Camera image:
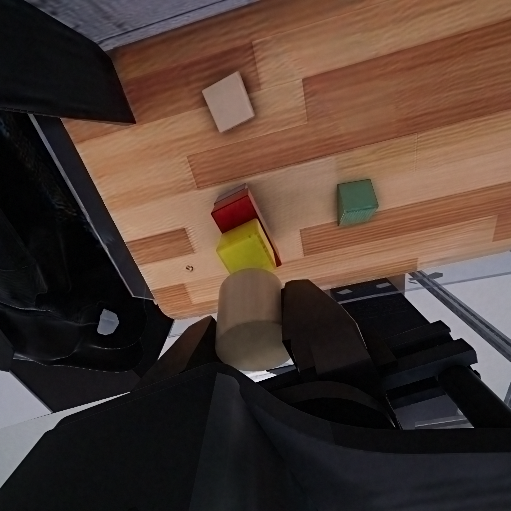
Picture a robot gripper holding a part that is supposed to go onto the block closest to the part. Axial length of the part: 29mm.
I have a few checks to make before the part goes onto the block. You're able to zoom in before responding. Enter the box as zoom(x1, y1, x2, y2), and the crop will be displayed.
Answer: zoom(130, 200, 320, 390)
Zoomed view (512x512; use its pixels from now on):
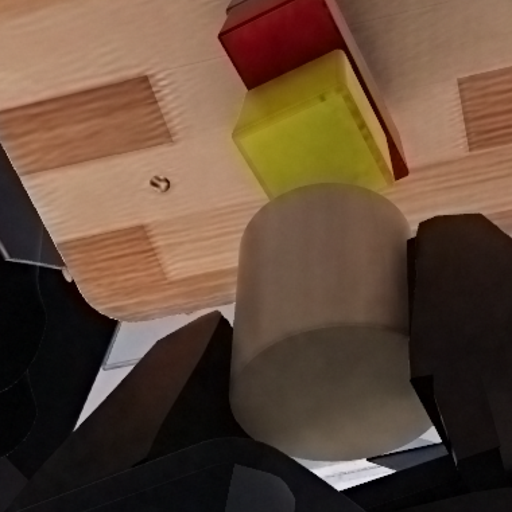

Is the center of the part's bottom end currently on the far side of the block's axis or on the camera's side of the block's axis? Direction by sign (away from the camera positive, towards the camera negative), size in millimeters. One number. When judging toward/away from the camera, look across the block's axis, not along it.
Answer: -5.6

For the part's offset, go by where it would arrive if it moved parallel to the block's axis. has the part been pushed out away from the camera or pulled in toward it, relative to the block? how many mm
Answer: pulled in toward the camera, 5.6 mm

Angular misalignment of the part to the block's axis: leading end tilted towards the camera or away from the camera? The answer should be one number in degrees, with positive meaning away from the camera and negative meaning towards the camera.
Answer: -6

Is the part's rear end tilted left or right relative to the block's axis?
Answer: Right

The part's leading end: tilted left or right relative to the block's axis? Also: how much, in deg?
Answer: Left, 4°
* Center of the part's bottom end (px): (326, 251)
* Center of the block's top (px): (313, 163)
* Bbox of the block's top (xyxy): [227, 84, 396, 234]
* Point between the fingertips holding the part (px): (342, 314)
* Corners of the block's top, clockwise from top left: (227, 138), (341, 84), (396, 188), (289, 234)
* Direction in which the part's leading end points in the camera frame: [-0.08, -0.54, 0.84]
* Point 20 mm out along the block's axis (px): (311, 209)
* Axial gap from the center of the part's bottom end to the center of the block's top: 42.1 mm
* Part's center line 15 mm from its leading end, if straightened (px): (326, 311)
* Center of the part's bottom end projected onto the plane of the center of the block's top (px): (327, 142)
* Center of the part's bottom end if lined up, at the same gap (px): (308, 277)
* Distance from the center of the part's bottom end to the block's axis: 6.3 mm
